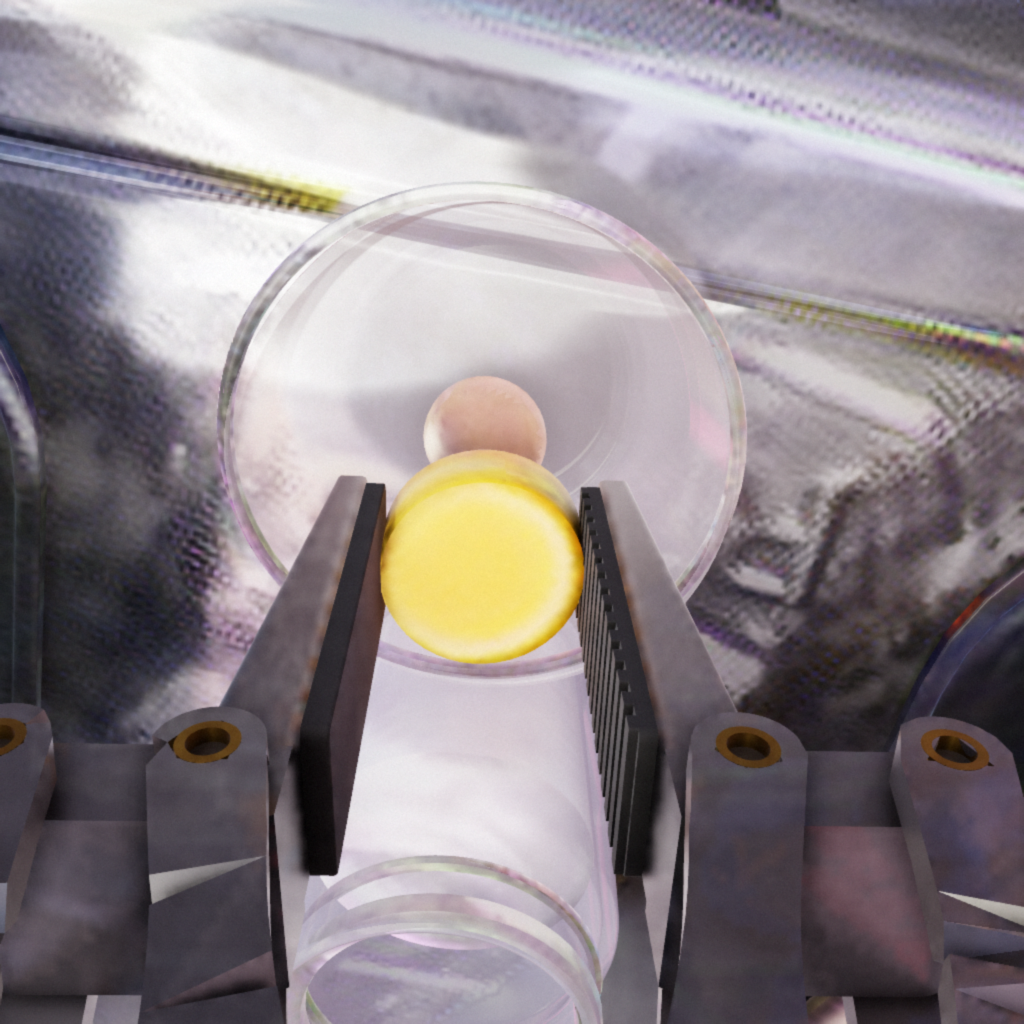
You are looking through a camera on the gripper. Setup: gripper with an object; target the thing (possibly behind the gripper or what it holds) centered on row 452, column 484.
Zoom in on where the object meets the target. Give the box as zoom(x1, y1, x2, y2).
zoom(330, 400, 640, 710)
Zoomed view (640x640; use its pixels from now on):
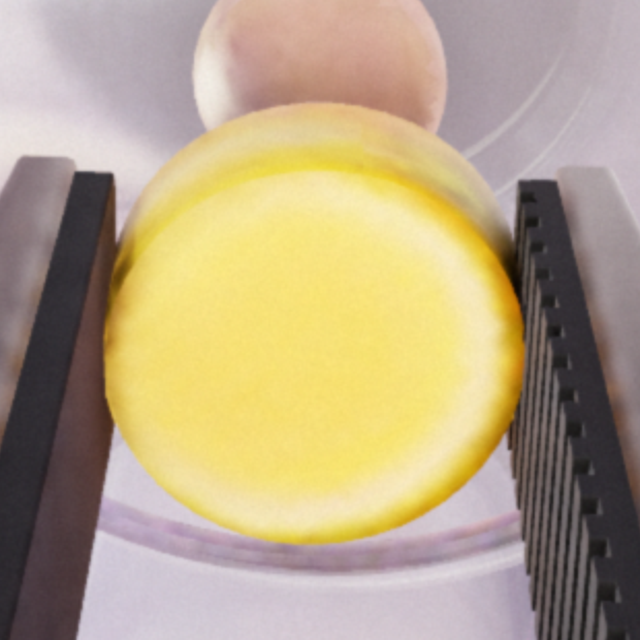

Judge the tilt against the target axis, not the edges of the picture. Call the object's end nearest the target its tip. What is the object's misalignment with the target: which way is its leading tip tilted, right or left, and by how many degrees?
Left, 2 degrees

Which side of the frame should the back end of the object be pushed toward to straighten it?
Left

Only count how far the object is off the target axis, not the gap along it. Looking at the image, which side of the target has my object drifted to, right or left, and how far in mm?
Right, 1.9 mm

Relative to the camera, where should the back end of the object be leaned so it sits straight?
Away from the camera

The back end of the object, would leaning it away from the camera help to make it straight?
Yes

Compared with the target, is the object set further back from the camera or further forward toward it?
Further back

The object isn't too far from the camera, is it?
Yes, it is.

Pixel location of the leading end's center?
(315, 284)

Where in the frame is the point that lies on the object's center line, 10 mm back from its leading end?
(312, 337)

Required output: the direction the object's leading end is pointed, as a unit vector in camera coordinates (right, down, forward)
[0.00, -0.38, 0.93]

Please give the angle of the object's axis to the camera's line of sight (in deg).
24

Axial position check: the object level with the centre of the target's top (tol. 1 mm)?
No

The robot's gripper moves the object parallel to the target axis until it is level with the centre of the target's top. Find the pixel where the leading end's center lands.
(335, 132)

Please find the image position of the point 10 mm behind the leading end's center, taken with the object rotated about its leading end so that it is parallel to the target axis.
(307, 343)

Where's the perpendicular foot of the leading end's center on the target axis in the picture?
(295, 257)
